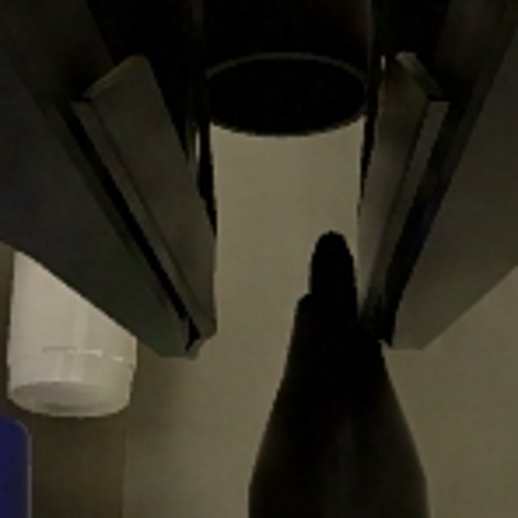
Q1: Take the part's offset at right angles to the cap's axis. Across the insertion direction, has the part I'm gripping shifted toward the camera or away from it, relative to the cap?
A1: It has shifted away from the camera.
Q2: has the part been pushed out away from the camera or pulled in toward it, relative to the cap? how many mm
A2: pushed out away from the camera, 3 mm
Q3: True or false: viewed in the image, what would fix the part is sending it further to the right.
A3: False
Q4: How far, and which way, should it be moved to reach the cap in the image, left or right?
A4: 4 mm left
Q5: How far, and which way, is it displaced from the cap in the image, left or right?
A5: 4 mm right
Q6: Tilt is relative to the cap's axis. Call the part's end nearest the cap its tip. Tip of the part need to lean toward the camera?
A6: Yes
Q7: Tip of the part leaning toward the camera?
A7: No
